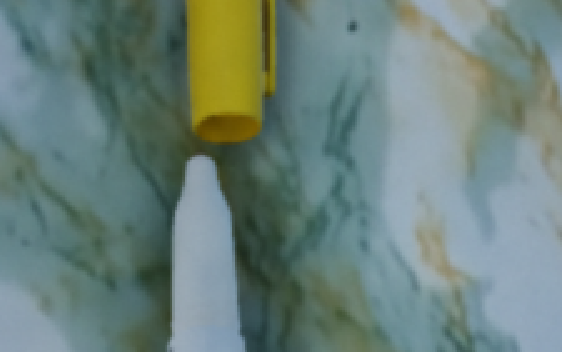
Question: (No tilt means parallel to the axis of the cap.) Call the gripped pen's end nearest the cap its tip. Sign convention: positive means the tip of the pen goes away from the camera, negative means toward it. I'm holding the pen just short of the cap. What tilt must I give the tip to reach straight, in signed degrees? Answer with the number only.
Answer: -15
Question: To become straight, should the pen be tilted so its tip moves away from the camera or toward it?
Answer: It should be tilted so its tip moves toward the camera.
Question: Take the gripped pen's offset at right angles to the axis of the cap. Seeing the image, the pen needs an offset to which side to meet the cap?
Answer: The right
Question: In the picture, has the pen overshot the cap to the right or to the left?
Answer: It has overshot to the left.
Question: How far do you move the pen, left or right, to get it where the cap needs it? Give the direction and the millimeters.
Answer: 4.2 mm right
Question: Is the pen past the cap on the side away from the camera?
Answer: No
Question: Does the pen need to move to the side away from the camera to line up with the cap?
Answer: Yes
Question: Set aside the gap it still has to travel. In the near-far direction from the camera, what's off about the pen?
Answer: It's too near the camera.
